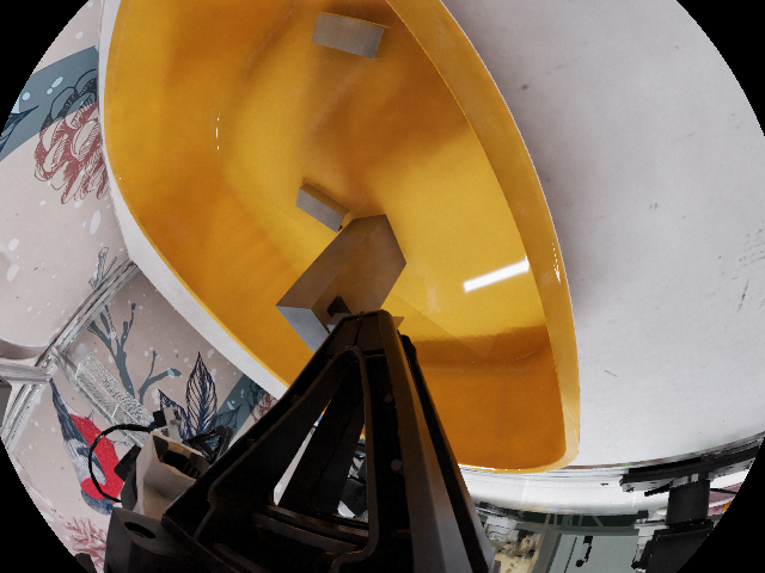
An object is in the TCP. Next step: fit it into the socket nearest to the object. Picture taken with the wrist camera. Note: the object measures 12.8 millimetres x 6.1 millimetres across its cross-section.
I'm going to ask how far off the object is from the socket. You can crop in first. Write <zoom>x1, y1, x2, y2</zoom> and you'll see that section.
<zoom>260, 240, 420, 400</zoom>
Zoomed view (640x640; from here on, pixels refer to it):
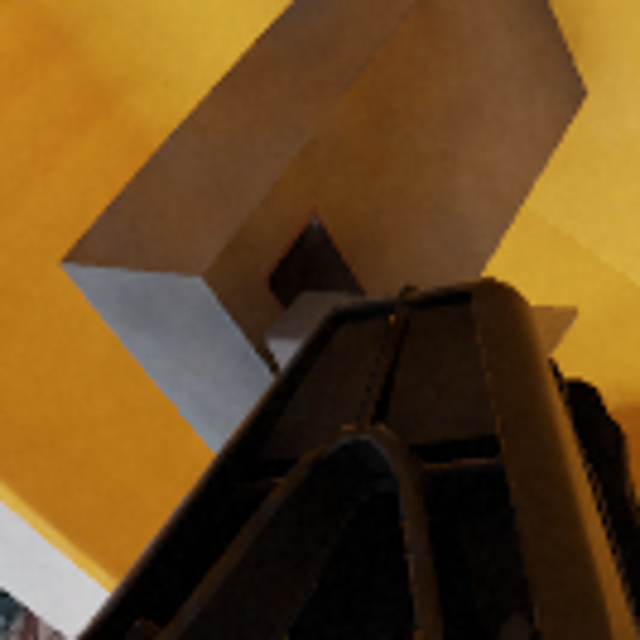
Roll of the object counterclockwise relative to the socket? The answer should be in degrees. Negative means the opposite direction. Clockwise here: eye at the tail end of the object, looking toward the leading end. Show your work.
Across its leading end, its midline runs from (293, 393) to (331, 347)
Matched to the socket, that would run from (295, 396) to (329, 343)
So it's rolled about 8° clockwise
Final answer: -8
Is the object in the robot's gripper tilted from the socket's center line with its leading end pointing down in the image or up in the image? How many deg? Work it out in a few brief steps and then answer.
Leading end at (312, 369)
20 mm back along its center line: (511, 392)
If it were straight, that would be at (508, 396)
The difference has a component of 4.0 px up in the image
At about 13.04 px/mm, that's 4.0 / 13.04 = 0.3 mm
Its tail end leans asin(0.3 / 20) = 1° that way, so its leading end points down in the image
Final answer: 1° down
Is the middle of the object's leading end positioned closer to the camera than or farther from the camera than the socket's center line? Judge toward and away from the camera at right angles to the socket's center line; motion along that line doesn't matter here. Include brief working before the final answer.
Leading end at (312, 369), socket at (330, 306)
Gap along the axis ≈ 1.2 mm
Pushed straight in, it lands at (302, 368)
Its miss has a component of 20.4 px closer to the camera
Scale that way ≈ 7.65 px/mm
Offset = 20.4 / 7.65 = 2.7 mm
Final answer: closer
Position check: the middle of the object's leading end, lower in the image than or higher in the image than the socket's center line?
lower
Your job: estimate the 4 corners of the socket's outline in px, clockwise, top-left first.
(315, 213), (388, 328), (345, 395), (264, 281)
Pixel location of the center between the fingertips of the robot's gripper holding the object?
(465, 369)
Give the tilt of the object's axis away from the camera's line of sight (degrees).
49
